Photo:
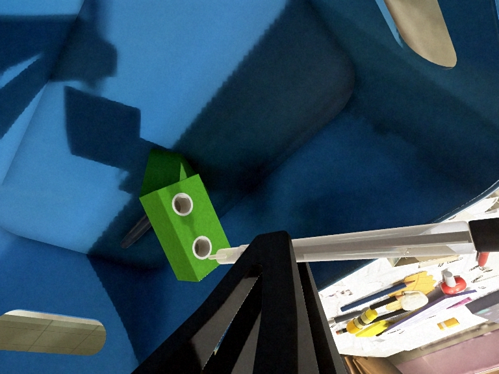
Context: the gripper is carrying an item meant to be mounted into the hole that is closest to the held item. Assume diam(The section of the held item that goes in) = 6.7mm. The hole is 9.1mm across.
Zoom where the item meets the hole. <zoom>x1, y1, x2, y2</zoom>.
<zoom>180, 210, 280, 310</zoom>
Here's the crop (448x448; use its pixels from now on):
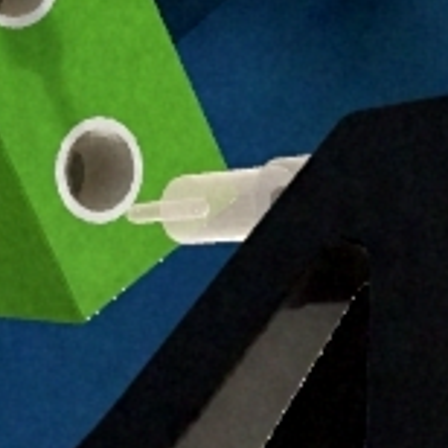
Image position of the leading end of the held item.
(129, 213)
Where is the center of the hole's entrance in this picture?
(100, 169)
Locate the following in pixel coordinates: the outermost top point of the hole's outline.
(100, 127)
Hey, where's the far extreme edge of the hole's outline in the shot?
(134, 168)
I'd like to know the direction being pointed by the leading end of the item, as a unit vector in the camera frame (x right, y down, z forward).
[-0.75, 0.23, 0.62]
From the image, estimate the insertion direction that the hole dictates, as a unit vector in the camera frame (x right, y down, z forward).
[-0.70, 0.21, 0.68]
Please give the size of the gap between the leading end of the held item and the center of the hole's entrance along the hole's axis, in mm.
2.9 mm
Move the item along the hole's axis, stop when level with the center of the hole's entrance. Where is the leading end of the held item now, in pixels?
(114, 214)
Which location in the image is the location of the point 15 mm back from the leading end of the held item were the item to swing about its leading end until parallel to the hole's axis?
(218, 210)
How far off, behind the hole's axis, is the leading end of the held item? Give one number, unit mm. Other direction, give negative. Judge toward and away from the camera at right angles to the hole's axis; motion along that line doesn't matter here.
1.8
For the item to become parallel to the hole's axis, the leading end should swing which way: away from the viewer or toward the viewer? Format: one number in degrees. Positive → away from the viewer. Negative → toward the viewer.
4
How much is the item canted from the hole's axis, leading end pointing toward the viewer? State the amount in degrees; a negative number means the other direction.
4
